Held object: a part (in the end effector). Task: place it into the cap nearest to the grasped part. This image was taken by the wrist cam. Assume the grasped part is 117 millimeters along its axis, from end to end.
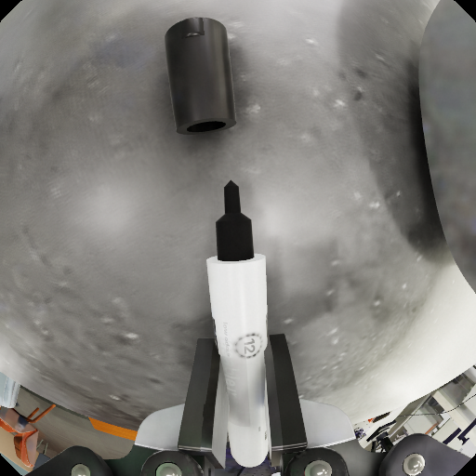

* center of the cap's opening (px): (206, 127)
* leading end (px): (230, 179)
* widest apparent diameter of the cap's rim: 40 px
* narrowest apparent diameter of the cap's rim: 10 px
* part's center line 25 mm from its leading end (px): (236, 272)
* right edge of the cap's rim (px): (226, 124)
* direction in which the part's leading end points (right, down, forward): [-0.06, -0.99, -0.08]
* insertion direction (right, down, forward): [-0.13, -0.96, -0.26]
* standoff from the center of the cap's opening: 15.2 mm
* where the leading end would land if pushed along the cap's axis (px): (223, 125)
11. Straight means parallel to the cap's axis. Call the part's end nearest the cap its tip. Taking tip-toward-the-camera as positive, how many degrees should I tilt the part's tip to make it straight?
10 degrees
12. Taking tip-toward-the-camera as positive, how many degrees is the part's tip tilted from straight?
-10 degrees
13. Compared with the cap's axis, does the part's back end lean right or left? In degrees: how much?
4° left
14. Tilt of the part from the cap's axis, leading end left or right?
right
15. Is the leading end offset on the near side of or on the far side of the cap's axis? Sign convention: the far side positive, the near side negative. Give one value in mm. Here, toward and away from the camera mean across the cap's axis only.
0.4
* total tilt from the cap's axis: 11°
